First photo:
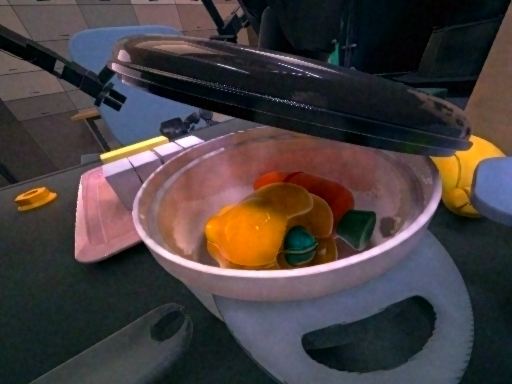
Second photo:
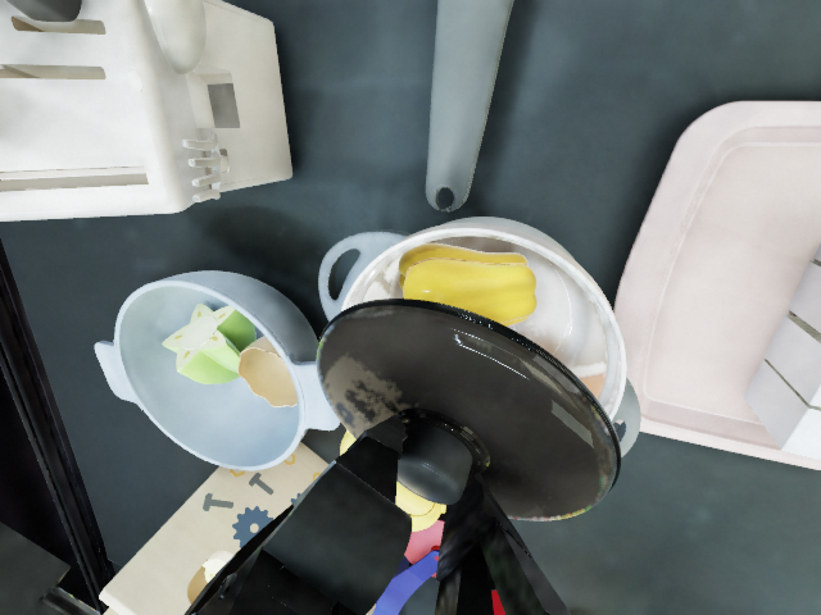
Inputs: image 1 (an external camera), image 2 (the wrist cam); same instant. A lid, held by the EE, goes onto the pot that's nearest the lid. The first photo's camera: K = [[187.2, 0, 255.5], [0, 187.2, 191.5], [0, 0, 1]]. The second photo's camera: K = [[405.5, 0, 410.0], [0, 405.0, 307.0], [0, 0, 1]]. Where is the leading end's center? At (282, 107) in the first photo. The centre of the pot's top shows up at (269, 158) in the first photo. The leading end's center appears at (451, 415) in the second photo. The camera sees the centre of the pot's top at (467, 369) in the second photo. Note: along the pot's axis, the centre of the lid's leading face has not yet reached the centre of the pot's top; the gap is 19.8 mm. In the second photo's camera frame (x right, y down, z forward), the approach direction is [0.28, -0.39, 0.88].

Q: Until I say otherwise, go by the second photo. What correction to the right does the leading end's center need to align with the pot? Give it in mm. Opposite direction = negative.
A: 0.7
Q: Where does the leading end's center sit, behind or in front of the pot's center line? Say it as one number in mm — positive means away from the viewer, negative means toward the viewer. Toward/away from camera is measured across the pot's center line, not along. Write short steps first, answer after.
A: The second photo: leading end at (451, 415), pot at (467, 369)
The first photo: leading end at (282, 107), pot at (269, 158)
Let g be the gap along the axis, d the offset away from the second photo's camera, and s the offset to the right in the second photo
s ≈ -0.7 mm
In the second photo it looks 18.0 mm out along the axis: 0.54 g + 0.84 d = 18.0
In the first photo it looks 19.7 mm out along the axis: 0.92 g + 0.21 d + 0.34 s = 19.7
Solving: g = 19.7 mm, d = 8.8 mm
Final answer: 8.8
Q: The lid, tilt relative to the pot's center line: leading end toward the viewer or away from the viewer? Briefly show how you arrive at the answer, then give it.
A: If it were straight, the lid would be seen about 40° from end-on
It's seen about 59° from end-on
Its rear end leans 59 - 40 = 19° away from the viewer, so its leading end points toward the viewer
Final answer: toward
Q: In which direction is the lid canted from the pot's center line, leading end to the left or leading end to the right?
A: right
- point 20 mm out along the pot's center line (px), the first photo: (264, 111)
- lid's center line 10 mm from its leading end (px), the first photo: (289, 79)
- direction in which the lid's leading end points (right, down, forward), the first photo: [-0.20, 0.86, 0.48]
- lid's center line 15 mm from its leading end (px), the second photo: (435, 449)
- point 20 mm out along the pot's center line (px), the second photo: (458, 398)
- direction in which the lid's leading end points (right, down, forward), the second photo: [0.43, -0.62, 0.65]
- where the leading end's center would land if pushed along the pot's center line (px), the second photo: (460, 386)
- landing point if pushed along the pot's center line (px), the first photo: (285, 152)
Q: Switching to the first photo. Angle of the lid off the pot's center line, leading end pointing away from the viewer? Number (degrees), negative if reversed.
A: -6
